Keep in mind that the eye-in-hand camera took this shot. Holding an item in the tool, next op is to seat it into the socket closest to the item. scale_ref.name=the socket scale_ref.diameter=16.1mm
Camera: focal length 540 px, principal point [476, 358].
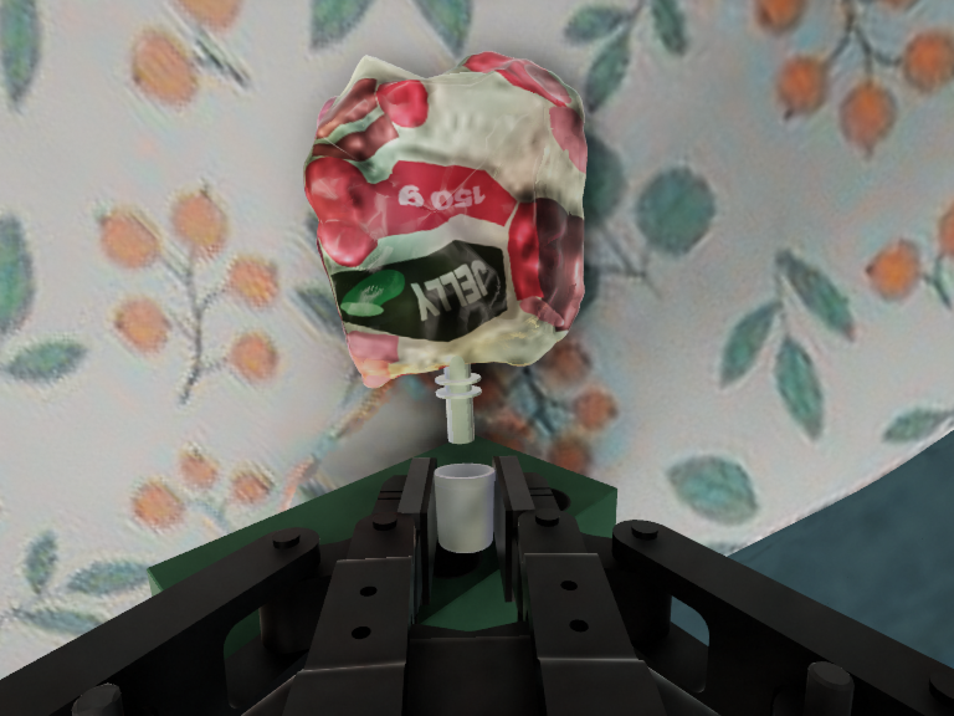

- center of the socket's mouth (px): [450, 557]
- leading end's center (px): [465, 544]
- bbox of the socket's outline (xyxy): [419, 540, 480, 577]
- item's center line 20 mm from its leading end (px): [464, 470]
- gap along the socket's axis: 3 mm
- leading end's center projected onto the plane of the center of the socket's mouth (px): [466, 553]
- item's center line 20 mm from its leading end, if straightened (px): [463, 476]
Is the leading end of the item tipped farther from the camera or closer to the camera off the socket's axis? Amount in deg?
closer, 13°
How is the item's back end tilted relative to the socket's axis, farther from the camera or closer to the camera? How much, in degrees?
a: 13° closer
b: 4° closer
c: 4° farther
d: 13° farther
d
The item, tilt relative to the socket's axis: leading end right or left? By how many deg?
left, 1°
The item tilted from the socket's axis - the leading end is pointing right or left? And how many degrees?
left, 1°
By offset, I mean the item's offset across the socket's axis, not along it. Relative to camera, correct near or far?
Near
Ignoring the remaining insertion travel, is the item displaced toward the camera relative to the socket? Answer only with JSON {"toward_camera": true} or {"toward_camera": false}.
{"toward_camera": false}
